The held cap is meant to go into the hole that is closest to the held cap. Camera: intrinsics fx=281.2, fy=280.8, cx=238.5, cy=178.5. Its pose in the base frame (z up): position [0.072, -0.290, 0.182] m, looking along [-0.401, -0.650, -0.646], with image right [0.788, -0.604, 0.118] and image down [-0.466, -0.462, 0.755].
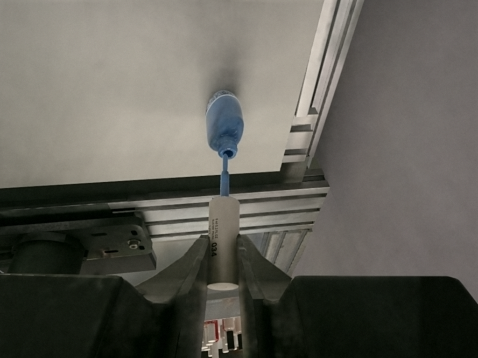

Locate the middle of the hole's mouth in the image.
(228, 153)
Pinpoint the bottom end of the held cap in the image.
(225, 154)
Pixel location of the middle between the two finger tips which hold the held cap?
(223, 232)
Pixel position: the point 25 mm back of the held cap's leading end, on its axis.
(224, 189)
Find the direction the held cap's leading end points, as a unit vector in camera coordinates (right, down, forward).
[-0.01, -0.83, 0.55]
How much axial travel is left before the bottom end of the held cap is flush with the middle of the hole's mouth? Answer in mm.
2.9 mm
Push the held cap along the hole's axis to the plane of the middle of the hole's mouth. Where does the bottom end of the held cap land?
(225, 151)
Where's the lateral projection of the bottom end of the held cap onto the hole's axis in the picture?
(228, 157)
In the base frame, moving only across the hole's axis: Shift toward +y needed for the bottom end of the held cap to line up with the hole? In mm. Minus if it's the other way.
-3.3
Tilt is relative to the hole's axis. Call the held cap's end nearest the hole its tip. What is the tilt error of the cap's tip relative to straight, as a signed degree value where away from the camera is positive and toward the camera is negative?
-7°
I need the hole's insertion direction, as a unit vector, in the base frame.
[0.00, 0.00, -1.00]
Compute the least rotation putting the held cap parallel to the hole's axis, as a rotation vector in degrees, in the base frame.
[-2, 9, 0]
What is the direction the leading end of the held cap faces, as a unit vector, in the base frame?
[0.16, 0.04, -0.99]
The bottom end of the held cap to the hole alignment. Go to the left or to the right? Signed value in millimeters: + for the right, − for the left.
1.7
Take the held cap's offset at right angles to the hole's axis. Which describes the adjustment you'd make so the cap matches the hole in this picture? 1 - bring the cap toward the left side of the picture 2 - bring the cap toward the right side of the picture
2
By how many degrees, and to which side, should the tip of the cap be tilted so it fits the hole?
6° to the left
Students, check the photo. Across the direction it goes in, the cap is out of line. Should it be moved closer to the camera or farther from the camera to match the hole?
Farther
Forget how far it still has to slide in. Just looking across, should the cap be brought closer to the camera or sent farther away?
farther away
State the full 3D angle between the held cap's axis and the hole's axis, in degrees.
9
